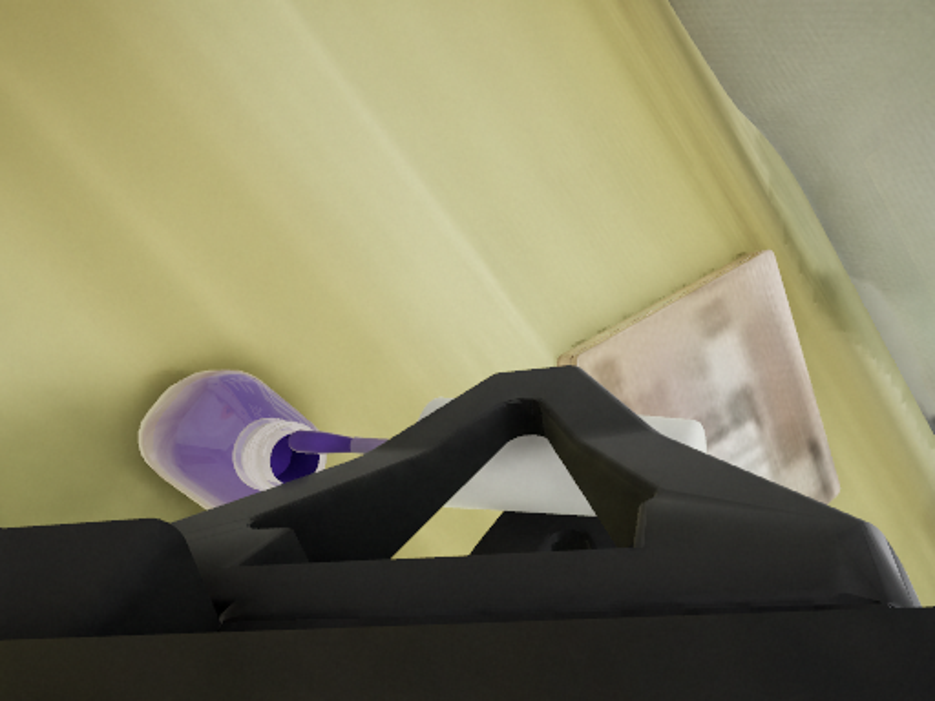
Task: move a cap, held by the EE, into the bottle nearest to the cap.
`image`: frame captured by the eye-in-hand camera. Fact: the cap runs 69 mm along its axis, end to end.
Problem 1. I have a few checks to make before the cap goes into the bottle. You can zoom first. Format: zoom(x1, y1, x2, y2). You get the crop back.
zoom(220, 320, 410, 510)
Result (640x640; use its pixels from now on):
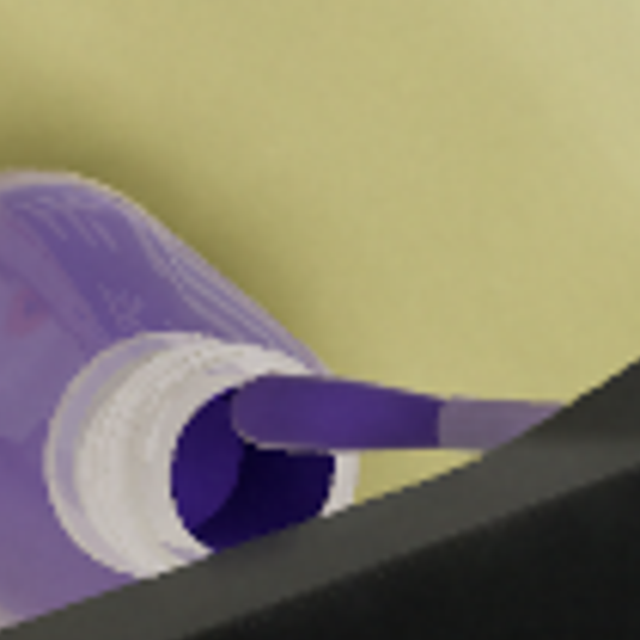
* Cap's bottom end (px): (246, 408)
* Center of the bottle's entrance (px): (254, 471)
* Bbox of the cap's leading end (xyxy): [222, 369, 268, 446]
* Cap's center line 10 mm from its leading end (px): (409, 420)
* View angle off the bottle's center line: 24°
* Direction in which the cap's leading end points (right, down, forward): [-0.91, -0.02, 0.41]
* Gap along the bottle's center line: 2.0 mm
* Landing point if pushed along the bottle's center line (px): (231, 405)

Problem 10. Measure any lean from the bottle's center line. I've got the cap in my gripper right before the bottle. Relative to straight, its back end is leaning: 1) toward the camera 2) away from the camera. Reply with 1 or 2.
2

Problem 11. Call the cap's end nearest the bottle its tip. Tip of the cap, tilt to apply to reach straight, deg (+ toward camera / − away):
-31°

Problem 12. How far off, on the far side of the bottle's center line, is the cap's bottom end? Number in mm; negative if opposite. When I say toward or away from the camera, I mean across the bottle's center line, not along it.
-2.0

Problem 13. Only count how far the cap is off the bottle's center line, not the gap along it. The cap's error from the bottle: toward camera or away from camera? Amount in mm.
Toward camera, 2.0 mm.
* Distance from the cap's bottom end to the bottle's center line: 3.7 mm
